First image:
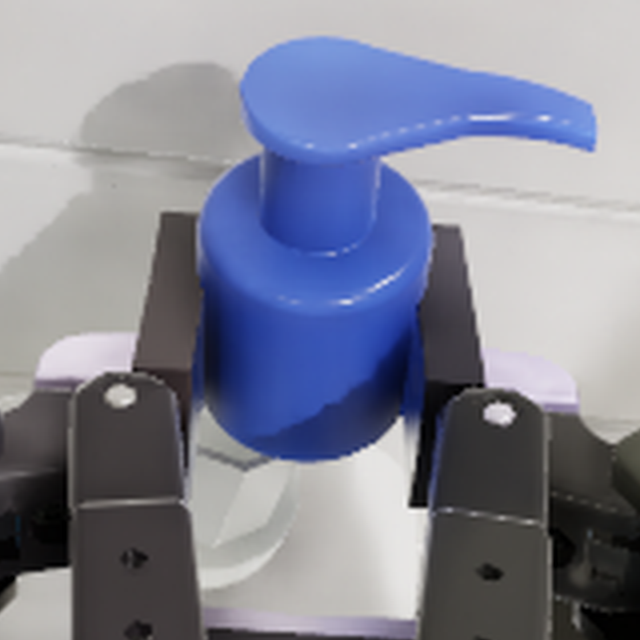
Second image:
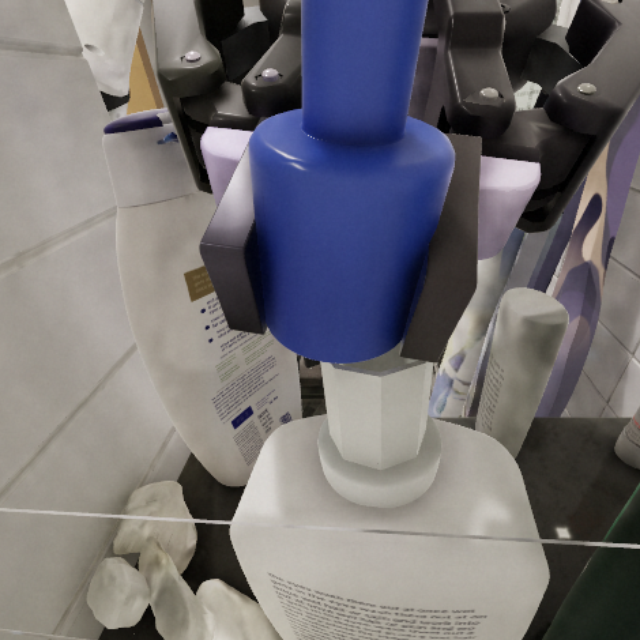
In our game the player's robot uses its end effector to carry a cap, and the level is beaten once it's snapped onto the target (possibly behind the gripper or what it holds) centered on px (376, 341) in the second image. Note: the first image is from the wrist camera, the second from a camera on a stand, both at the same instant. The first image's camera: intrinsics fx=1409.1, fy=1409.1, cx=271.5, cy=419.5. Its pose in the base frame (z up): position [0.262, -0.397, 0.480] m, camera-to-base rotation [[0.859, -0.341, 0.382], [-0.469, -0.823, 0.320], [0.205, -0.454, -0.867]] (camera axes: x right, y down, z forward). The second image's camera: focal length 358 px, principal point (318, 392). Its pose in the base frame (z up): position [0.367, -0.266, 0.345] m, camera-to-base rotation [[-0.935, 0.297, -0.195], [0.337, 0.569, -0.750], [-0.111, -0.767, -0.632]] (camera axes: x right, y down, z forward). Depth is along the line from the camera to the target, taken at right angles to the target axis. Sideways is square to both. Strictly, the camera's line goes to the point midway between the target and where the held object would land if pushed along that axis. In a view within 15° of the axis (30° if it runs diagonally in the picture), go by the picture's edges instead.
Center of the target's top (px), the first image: (238, 392)
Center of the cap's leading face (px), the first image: (303, 377)
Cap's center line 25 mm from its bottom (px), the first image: (313, 252)
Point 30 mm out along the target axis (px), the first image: (282, 281)
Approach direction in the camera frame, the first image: [-0.21, 0.45, 0.87]
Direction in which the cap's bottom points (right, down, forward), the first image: [-0.03, 0.62, 0.79]
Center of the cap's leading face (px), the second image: (337, 311)
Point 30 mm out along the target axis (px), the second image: (374, 183)
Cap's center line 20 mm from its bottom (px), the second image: (345, 213)
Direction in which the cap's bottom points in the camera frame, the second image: [-0.03, 0.63, 0.78]
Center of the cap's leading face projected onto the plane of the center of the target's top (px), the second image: (339, 340)
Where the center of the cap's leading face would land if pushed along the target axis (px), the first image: (292, 400)
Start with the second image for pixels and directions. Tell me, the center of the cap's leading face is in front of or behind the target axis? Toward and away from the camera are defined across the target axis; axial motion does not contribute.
Behind
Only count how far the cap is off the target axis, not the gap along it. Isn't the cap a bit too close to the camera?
No
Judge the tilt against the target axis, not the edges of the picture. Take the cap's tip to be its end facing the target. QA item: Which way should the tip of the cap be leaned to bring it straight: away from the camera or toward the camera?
The tip should be leaned 11° toward the camera.
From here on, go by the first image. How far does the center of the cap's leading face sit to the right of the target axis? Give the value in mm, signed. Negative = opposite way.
+7.7
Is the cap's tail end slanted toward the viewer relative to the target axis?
No
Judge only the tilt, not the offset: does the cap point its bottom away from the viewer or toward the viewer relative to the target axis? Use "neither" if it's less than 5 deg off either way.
Toward
